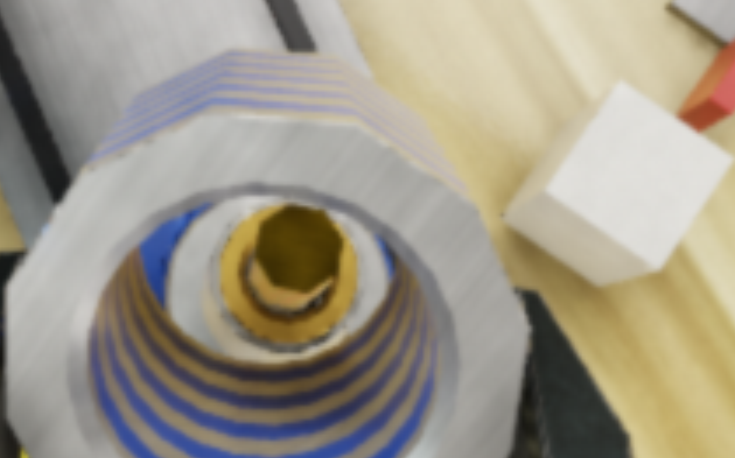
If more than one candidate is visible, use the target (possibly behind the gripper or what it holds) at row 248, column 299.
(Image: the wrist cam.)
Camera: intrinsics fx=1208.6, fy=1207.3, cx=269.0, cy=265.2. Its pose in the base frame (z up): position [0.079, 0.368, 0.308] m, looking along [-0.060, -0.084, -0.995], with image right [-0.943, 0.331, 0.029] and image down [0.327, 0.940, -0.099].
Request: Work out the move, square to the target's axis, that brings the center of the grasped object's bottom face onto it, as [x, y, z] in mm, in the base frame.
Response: [-3.9, 1.6, 0.0]

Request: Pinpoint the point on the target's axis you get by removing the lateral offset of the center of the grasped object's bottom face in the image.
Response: [303, 240]

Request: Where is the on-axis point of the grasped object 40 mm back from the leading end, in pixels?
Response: [263, 357]

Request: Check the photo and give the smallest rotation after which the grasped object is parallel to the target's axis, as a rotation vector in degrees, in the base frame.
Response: [21, -10, 0]

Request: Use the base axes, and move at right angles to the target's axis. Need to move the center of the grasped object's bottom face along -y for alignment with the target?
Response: no

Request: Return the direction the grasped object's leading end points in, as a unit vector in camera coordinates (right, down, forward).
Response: [0.01, -0.30, 0.96]

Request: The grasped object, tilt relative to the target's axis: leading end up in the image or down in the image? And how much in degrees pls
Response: up, 23°

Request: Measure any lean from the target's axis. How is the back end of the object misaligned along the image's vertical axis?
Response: Tilted down

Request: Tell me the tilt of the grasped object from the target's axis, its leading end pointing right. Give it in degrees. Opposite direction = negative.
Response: 2

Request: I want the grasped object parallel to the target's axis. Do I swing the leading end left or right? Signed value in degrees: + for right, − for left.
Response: -2

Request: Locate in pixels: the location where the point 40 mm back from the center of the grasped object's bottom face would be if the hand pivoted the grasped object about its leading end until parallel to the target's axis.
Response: [282, 185]

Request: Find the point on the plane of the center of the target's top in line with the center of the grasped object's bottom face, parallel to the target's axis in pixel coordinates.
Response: [267, 247]

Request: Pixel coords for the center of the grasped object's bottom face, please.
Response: [269, 238]

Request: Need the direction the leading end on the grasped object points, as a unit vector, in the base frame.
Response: [-0.17, -0.35, -0.92]

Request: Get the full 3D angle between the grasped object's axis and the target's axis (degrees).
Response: 23°
